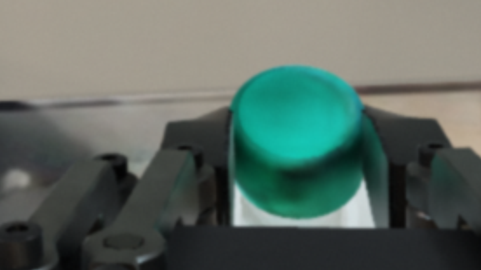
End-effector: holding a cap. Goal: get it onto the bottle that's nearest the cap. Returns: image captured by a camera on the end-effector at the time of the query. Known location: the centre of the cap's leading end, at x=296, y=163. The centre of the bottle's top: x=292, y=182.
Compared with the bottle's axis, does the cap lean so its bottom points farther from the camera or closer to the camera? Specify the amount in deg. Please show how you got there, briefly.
Bottom at x=296, y=163
10 mm back along its center line: x=296, y=134
If it were straight, that would be at x=296, y=142
The difference has a component of 8.5 px farther from the camera
At about 4.08 px/mm, that's 8.5 / 4.08 = 2.1 mm
Its back end leans asin(2.1 / 10) = 12° that way, so its bottom points closer to the camera
=> closer, 12°
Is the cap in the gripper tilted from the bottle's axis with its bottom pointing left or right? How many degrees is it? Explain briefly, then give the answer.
Bottom at x=296, y=163
10 mm back along its center line: x=296, y=134
If it were straight, that would be at x=296, y=142
The difference has a component of 0.3 px right
At about 4.52 px/mm, that's 0.3 / 4.52 = 0.1 mm
Its back end leans asin(0.1 / 10) = 1° that way, so its bottom points left
=> left, 1°
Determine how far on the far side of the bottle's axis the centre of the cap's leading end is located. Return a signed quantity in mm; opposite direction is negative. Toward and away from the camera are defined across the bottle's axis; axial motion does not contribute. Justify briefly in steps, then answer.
Bottom at x=296, y=163, bottle at x=292, y=182
Gap along the axis ≈ 9.3 mm
Pushed straight on, it lands at x=296, y=181
Its miss has a component of 1.1 px farther from the camera
Scale that way ≈ 3.96 px/mm
Offset = 1.1 / 3.96 = 0.3 mm
=> 0.3
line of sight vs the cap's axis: 39°
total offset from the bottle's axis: 0.9 mm
